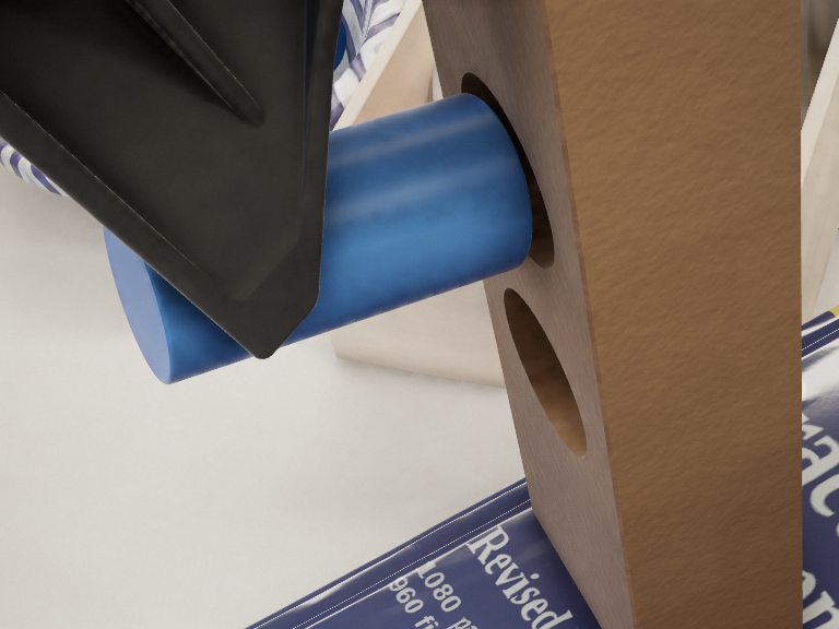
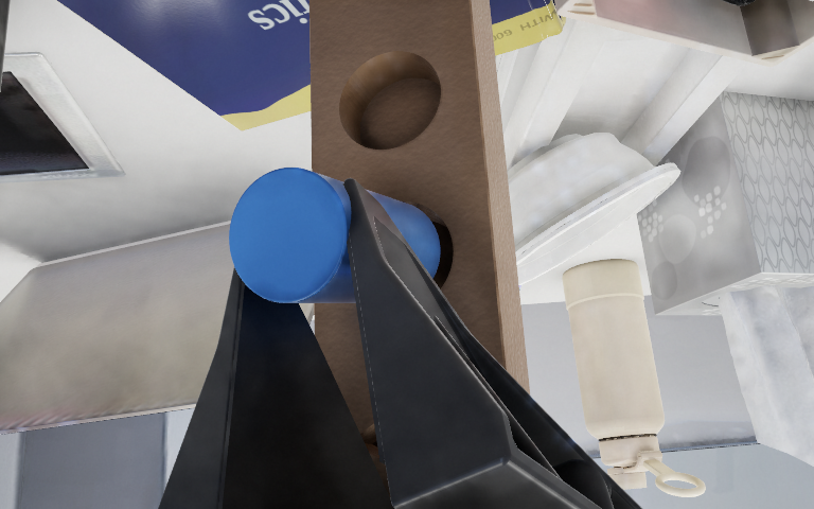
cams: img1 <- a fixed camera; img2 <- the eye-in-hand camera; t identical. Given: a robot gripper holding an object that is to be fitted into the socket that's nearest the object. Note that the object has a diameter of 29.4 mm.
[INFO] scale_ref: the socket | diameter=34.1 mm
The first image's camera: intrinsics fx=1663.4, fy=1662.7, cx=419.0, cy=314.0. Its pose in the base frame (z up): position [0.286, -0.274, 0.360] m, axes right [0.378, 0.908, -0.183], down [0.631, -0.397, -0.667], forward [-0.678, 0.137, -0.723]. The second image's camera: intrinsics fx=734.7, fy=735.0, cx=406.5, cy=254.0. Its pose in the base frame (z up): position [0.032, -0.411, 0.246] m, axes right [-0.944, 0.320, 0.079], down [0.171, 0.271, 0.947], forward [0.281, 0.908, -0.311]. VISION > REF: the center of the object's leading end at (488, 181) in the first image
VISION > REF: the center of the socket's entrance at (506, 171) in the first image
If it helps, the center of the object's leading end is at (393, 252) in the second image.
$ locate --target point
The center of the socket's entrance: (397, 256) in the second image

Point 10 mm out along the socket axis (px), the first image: (450, 196)
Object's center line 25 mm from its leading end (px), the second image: (355, 246)
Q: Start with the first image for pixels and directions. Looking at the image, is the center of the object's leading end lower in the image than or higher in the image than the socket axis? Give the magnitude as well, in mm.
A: Lower, 0.2 mm
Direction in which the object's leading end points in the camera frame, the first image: [0.89, -0.30, 0.33]
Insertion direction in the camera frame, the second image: [0.32, 0.27, 0.91]
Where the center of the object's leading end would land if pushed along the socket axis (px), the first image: (507, 173)
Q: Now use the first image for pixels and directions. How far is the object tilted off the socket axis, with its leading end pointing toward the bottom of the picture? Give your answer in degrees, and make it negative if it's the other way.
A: 5
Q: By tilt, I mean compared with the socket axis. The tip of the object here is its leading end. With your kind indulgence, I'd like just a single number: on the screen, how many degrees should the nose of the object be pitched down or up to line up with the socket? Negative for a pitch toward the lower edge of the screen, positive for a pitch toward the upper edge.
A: +5°
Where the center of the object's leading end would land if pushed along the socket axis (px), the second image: (396, 255)
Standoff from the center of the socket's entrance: 3.3 mm
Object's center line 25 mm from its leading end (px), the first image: (347, 225)
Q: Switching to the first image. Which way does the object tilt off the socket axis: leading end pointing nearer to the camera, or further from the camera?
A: Further
